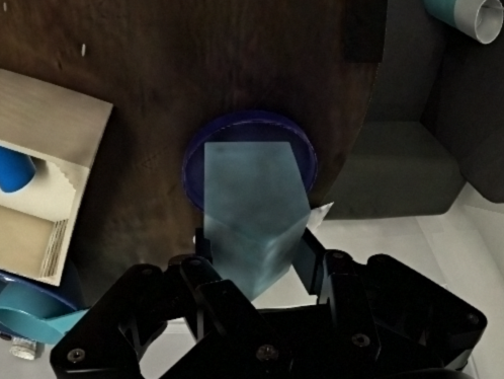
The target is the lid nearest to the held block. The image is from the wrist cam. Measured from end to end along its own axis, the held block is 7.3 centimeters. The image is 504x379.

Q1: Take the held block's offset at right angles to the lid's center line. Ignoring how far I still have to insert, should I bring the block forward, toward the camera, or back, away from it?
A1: I should bring it back.
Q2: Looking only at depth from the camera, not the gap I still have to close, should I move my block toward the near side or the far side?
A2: Toward the far side.
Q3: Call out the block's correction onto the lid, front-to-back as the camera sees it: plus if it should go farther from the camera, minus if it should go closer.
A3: +17.9 mm
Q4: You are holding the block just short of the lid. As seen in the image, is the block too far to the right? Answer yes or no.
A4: No
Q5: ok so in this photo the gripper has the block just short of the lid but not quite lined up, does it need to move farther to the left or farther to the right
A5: farther to the right
